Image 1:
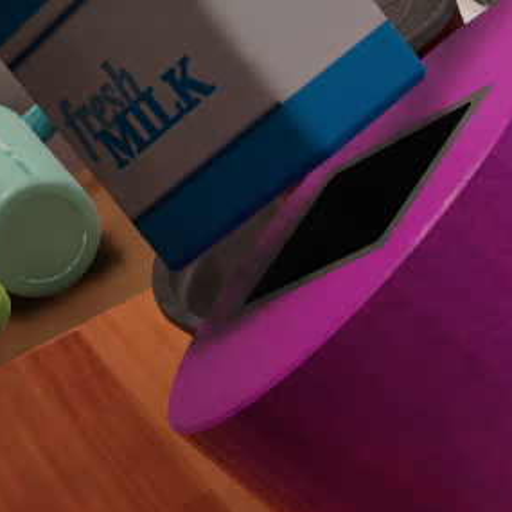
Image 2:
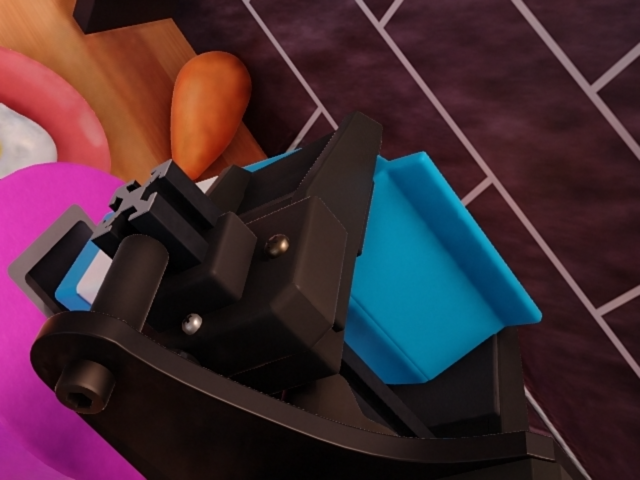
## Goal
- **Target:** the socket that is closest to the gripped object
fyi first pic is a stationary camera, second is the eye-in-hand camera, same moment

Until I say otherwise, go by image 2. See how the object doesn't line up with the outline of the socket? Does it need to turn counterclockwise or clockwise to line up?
clockwise

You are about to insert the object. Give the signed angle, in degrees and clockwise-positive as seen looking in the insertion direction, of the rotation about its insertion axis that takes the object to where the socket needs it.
+13°

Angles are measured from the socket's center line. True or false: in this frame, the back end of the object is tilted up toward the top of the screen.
False

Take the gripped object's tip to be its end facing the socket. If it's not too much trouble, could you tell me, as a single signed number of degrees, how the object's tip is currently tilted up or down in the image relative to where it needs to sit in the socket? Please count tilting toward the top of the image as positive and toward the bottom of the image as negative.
+9°

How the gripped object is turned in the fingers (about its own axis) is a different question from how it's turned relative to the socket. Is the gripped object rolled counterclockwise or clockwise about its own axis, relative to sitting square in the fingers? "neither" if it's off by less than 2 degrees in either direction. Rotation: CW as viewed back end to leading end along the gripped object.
neither

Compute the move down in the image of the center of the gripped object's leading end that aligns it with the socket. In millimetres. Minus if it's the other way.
-1.8

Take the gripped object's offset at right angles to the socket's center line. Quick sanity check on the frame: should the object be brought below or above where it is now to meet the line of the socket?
Above

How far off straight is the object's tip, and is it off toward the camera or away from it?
12°, away from the camera

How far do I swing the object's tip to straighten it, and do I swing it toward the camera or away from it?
12°, toward the camera

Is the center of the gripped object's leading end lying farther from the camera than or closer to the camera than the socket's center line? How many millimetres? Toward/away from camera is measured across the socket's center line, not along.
1.8 mm farther

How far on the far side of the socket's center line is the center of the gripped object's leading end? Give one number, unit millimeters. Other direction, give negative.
1.8
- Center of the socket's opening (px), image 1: [354, 206]
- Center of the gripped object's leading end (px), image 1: [299, 177]
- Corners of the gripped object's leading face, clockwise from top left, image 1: [171, 279], [273, 195], [434, 71], [330, 158]
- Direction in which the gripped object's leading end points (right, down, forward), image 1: [0.62, 0.78, 0.07]
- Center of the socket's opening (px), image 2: [113, 315]
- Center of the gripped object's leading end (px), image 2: [144, 308]
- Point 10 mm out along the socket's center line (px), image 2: [141, 302]
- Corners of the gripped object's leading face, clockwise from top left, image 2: [105, 211], [222, 317], [182, 401], [49, 296]
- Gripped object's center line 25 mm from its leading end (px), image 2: [212, 295]
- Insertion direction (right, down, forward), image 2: [-0.80, 0.36, 0.47]
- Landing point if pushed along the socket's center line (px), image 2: [121, 319]
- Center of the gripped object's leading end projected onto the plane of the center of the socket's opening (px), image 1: [343, 215]

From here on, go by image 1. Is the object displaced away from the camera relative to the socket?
Yes

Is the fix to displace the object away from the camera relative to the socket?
No
